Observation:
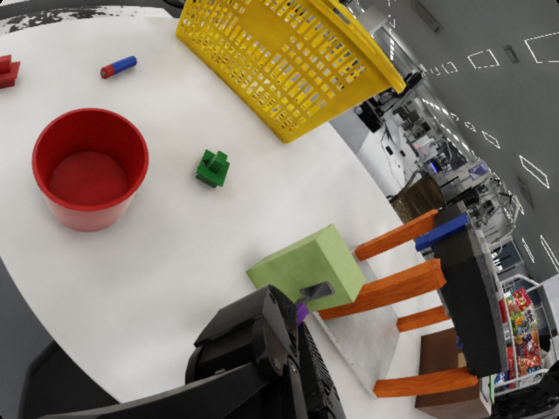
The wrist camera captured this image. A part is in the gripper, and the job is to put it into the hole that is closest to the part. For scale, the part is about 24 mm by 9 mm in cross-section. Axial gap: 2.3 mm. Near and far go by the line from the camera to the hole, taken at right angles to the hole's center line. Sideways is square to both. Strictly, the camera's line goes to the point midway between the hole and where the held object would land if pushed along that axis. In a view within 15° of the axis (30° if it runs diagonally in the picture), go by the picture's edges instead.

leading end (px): [306, 297]
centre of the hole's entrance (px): [316, 291]
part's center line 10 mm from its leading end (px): [299, 304]
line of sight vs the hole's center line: 45 degrees
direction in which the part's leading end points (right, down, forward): [0.52, -0.24, 0.82]
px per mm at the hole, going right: 1.4
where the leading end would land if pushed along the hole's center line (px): [307, 295]
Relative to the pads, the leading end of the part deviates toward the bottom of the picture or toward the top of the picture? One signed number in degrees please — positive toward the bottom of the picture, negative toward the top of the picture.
-1
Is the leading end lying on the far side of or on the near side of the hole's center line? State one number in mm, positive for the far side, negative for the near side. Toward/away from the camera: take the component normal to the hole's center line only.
8.9
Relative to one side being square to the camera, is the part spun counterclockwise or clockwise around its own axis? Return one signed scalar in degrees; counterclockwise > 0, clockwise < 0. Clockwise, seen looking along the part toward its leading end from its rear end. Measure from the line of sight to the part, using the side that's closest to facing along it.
-25
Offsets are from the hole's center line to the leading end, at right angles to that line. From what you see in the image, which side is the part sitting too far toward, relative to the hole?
The left
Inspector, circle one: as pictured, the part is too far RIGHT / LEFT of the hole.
Left
